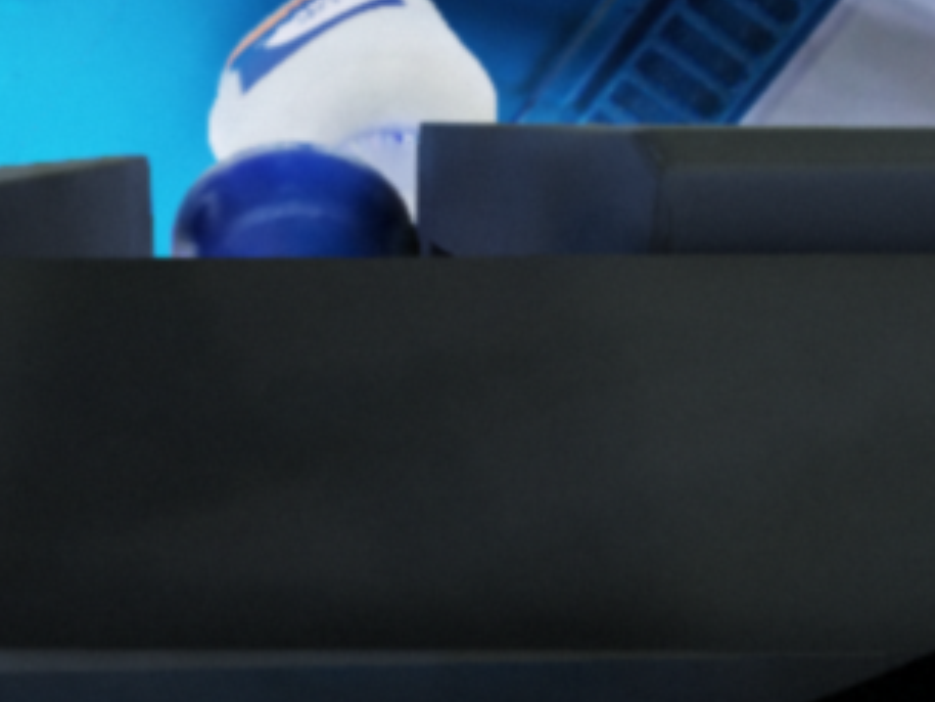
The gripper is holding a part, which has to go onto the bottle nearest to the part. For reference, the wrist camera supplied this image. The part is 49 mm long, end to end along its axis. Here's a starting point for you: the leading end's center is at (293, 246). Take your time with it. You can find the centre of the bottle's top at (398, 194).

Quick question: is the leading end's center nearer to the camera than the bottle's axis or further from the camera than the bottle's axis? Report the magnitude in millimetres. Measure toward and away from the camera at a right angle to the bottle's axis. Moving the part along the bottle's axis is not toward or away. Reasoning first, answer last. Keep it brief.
Leading end at (293, 246), bottle at (398, 194)
Gap along the axis ≈ 20.3 mm
Pushed straight on, it lands at (287, 181)
Its miss has a component of 36.7 px nearer to the camera
Scale that way ≈ 8.88 px/mm
Offset = 36.7 / 8.88 = 4.1 mm
Answer: 4.1 mm nearer
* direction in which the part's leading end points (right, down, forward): [-0.10, -0.28, 0.95]
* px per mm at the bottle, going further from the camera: 8.8
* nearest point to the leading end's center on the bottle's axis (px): (421, 259)
